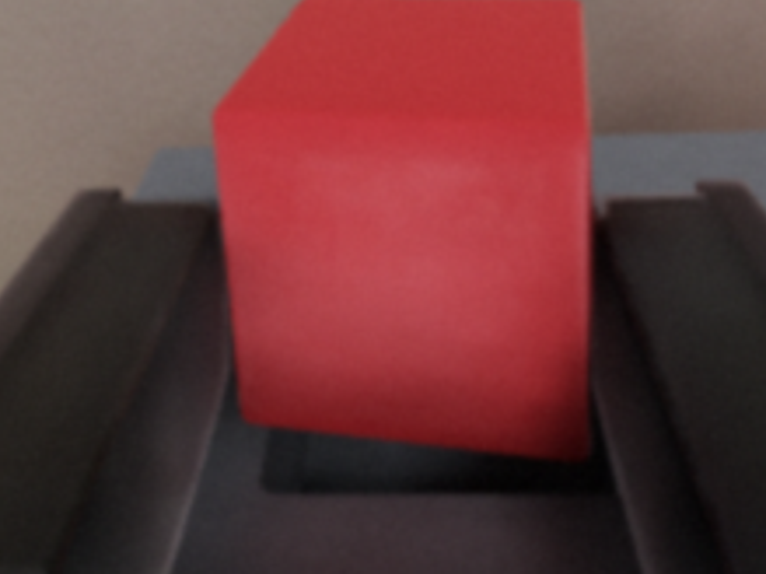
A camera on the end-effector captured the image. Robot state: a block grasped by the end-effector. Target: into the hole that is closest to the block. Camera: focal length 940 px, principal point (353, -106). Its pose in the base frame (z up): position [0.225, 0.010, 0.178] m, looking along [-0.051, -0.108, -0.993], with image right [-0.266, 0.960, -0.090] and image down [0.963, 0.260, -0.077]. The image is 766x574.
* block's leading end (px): (431, 330)
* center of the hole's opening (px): (449, 349)
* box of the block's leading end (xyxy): [237, 234, 593, 471]
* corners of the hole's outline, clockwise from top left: (303, 249), (589, 244), (660, 495), (257, 494)
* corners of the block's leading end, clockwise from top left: (320, 234), (584, 252), (593, 471), (237, 429)
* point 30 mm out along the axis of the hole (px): (436, 107)
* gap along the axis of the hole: 0.8 mm
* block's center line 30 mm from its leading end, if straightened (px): (417, 91)
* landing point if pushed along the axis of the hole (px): (431, 336)
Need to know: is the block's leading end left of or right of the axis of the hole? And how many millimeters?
left, 1.9 mm
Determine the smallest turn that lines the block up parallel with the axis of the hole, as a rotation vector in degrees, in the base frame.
[-1, 2, 0]
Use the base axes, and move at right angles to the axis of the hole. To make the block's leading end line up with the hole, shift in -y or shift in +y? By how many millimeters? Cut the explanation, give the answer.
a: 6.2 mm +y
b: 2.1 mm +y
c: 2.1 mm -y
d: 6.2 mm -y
b
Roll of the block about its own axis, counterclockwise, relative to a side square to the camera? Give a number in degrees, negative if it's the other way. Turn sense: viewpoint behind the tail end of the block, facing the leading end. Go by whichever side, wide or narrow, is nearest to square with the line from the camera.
-9
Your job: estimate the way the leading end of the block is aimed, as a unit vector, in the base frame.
[0.91, 0.29, -0.29]
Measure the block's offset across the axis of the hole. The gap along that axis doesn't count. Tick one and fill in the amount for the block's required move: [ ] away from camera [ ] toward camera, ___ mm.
Toward camera, 2.2 mm
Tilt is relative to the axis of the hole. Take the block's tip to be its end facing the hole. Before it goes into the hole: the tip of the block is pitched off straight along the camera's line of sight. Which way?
Toward the lens
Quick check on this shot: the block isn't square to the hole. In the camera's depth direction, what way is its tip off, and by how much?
Toward the camera, 2°
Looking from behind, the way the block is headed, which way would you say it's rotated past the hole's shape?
Clockwise.
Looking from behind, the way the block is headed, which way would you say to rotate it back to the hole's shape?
Counterclockwise.
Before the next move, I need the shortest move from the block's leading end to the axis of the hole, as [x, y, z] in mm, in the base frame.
[0.1, 2.1, 2.0]
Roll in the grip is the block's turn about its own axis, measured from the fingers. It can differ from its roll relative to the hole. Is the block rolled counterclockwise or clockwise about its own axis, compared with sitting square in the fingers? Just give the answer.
clockwise
